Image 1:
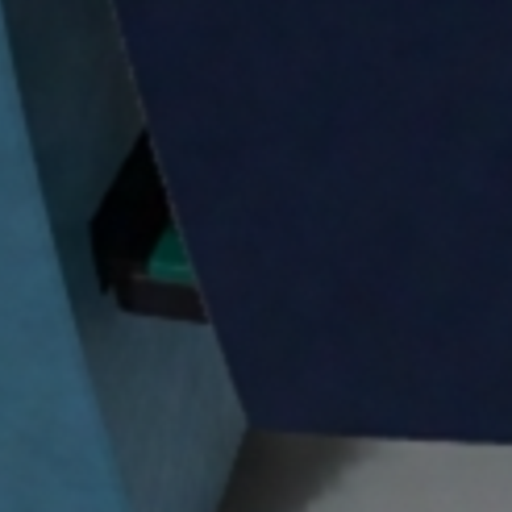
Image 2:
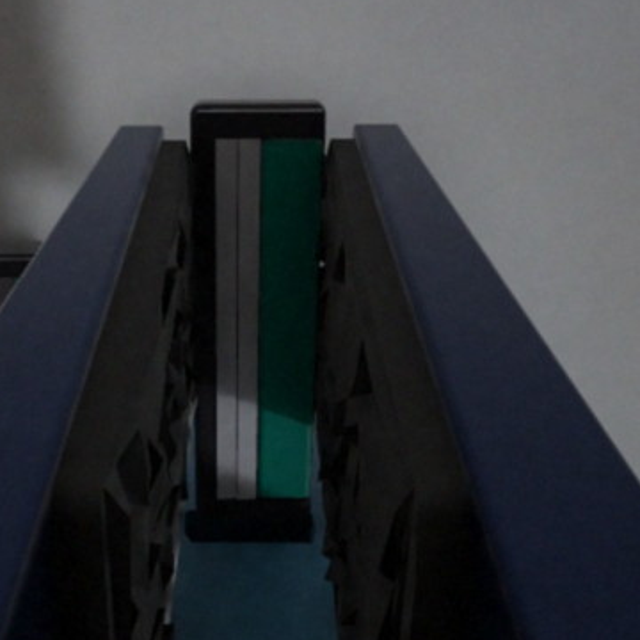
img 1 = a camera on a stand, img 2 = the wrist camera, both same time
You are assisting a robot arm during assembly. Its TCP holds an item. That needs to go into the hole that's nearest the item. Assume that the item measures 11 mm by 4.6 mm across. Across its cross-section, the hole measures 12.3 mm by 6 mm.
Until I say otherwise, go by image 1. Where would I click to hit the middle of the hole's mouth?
(131, 198)

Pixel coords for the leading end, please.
(138, 231)

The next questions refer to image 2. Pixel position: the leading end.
(252, 510)

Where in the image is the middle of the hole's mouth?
(249, 525)

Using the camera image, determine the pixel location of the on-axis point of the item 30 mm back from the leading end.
(256, 204)

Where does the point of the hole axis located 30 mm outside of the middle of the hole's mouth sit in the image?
(255, 210)

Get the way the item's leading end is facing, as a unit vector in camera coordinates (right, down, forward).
[0.02, 0.92, 0.38]

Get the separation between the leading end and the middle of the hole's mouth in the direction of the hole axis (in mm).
0 mm

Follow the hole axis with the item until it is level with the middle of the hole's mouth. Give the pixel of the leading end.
(252, 513)

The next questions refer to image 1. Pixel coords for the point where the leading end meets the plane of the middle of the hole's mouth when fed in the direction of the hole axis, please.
(134, 231)

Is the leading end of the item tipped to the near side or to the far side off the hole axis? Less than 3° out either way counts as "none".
none

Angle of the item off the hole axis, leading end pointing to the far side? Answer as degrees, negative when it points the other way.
1

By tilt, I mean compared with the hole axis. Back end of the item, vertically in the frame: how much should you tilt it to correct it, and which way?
2°, down

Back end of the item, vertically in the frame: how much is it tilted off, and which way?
2°, up

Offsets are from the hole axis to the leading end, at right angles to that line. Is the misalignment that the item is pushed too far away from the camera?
Yes

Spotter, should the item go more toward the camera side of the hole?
Yes

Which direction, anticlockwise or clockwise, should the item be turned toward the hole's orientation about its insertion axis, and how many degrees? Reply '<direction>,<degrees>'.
anticlockwise,2

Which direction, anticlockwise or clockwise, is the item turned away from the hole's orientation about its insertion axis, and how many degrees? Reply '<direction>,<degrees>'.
clockwise,2

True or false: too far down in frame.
True

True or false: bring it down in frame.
False
